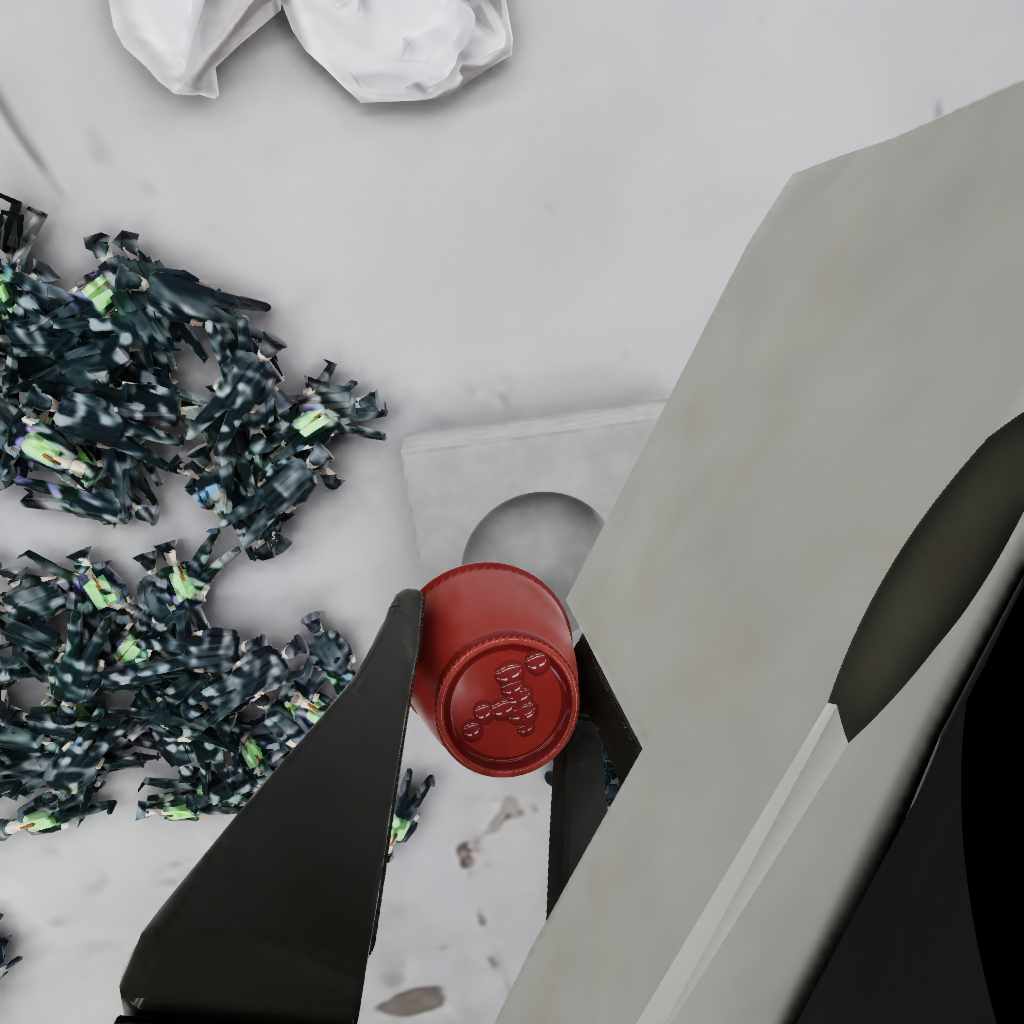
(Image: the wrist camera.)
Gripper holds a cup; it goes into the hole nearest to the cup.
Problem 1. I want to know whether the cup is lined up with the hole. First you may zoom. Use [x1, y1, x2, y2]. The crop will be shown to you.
[250, 400, 690, 840]
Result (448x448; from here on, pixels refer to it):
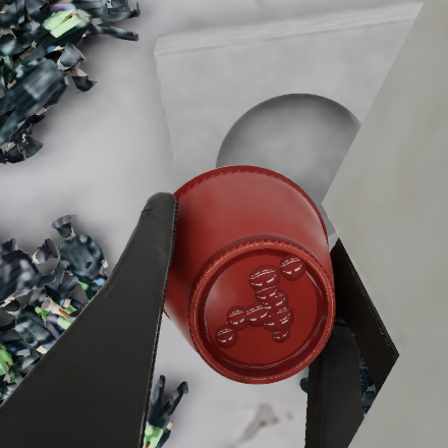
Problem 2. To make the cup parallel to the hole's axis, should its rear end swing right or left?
left
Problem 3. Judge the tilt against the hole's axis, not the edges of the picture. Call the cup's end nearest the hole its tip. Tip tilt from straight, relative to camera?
8.8° away from the camera.
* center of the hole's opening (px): [296, 171]
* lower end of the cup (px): [238, 254]
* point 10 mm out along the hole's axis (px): [302, 185]
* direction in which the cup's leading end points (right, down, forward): [-0.17, -0.10, 0.98]
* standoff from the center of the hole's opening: 34.3 mm
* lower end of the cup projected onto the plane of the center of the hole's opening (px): [228, 192]
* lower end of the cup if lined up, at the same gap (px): [322, 228]
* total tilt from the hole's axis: 10.5°
